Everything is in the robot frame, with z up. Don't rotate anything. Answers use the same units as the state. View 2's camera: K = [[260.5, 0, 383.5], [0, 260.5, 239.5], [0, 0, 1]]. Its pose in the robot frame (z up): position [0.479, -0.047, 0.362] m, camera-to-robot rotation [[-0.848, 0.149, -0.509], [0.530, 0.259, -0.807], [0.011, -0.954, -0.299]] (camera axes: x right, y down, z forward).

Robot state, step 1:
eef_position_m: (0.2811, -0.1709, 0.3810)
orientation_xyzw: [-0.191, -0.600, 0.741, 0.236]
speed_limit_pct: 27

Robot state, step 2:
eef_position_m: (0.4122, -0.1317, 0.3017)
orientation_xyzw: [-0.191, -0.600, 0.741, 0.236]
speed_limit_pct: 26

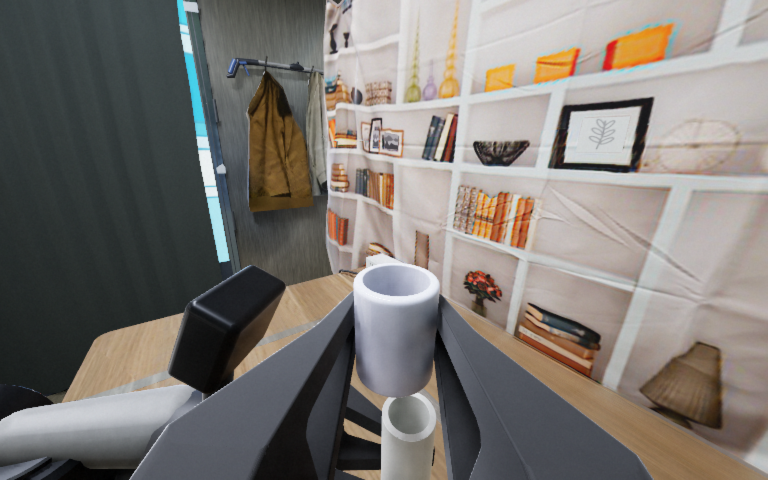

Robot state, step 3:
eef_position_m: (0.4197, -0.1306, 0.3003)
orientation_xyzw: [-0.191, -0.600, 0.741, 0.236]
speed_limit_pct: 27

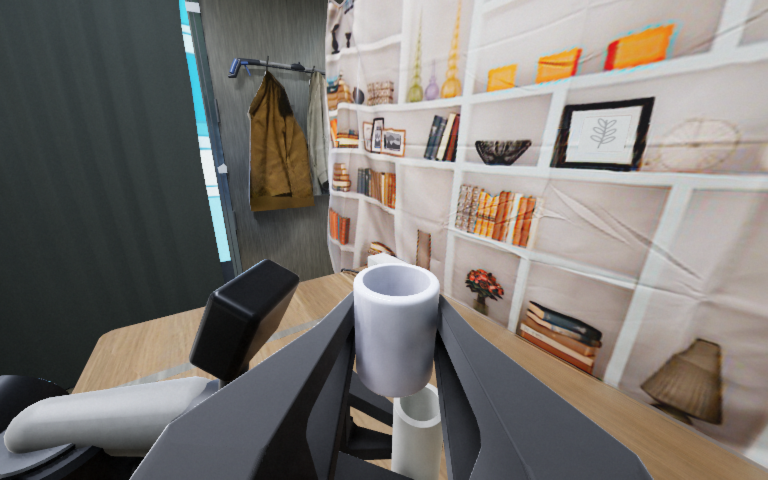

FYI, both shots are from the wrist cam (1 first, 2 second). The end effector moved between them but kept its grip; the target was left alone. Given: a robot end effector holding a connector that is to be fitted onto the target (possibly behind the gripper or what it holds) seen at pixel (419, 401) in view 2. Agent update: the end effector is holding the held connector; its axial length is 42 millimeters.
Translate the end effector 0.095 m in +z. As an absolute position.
(0.4197, -0.1306, 0.3953)
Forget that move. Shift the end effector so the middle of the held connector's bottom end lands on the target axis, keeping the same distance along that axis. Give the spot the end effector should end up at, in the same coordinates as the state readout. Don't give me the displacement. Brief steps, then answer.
Now at (0.4197, -0.1306, 0.3003)
Move by (-0.0150, 0.0018, 0.0000)
x: 0.4197 - 0.0150 = 0.4047
y: -0.1306 + 0.0018 = -0.1288
z: 0.3003 + 0.0000 = 0.3003
=> (0.4047, -0.1288, 0.3003)
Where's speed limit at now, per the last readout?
27%
